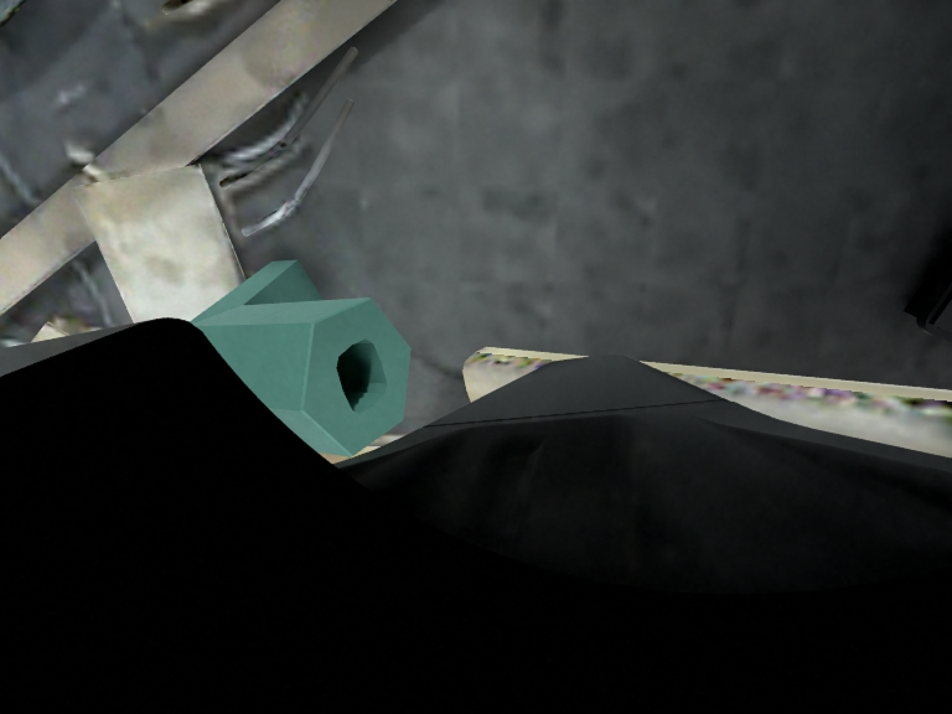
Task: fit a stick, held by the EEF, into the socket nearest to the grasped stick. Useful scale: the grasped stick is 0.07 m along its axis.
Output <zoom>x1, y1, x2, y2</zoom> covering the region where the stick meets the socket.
<zoom>270, 270, 530, 530</zoom>
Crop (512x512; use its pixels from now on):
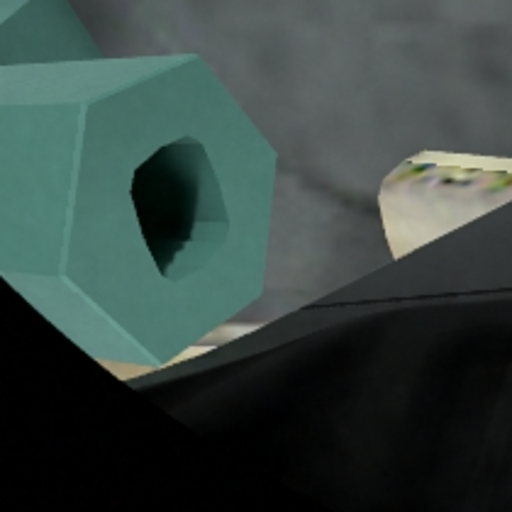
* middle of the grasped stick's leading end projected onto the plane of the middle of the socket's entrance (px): [236, 205]
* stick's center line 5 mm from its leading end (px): [447, 217]
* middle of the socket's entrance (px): [182, 208]

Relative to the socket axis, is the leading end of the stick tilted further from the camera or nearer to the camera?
further
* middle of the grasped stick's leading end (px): [406, 212]

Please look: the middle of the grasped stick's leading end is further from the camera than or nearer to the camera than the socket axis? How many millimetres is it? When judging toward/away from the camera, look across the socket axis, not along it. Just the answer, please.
further, 8 mm

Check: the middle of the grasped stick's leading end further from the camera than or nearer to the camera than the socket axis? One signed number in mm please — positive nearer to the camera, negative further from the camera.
-8
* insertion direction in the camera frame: [-0.83, -0.01, 0.56]
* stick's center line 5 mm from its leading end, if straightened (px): [452, 213]

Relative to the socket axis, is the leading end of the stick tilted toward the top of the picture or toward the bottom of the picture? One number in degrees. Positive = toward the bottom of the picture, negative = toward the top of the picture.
-4

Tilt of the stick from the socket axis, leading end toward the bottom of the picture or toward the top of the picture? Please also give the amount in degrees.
up, 4°
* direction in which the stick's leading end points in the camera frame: [-0.73, -0.08, 0.68]
